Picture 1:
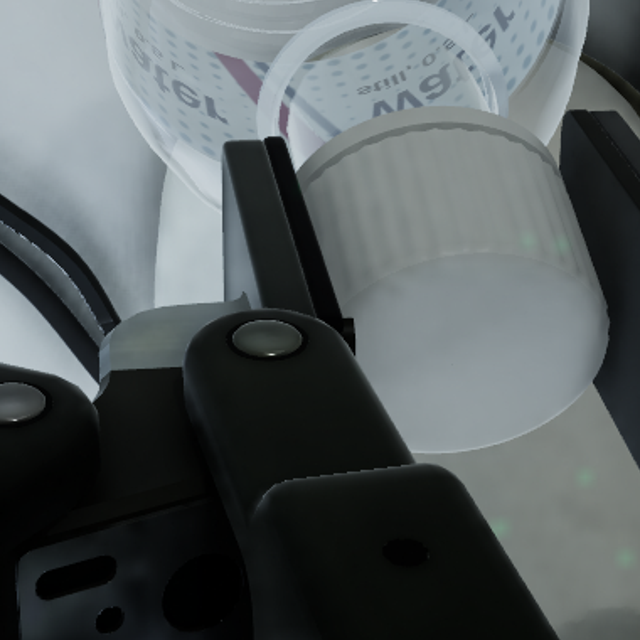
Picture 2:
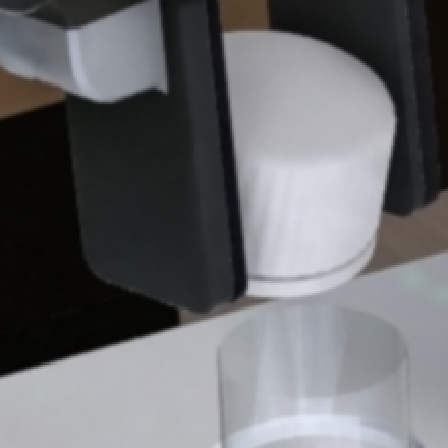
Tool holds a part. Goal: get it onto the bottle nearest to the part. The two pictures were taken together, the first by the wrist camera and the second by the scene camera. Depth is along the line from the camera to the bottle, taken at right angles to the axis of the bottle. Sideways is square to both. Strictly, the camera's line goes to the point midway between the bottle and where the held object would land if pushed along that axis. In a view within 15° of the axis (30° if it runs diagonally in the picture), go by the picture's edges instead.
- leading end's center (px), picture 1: (419, 214)
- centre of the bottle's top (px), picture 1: (409, 191)
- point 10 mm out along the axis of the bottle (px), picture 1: (428, 242)
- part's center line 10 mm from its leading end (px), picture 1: (440, 292)
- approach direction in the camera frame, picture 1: [-0.03, -0.39, 0.92]
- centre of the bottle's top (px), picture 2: (311, 350)
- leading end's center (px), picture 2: (256, 223)
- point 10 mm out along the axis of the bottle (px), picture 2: (309, 274)
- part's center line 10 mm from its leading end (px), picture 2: (268, 153)
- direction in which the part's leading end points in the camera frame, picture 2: [-0.13, 0.76, 0.63]
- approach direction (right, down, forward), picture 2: [0.04, 0.87, 0.50]
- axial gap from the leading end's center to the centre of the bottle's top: 15 mm
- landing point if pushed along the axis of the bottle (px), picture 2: (260, 338)
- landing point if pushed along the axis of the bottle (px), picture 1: (391, 138)
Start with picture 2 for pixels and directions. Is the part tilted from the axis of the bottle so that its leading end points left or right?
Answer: left
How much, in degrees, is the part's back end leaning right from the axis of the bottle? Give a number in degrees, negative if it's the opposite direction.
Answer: 10
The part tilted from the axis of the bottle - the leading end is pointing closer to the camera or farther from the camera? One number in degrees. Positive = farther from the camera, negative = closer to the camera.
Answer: 10
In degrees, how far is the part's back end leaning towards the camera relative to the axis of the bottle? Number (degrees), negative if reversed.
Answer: 10
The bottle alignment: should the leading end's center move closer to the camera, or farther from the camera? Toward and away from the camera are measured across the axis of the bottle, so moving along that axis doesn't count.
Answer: closer
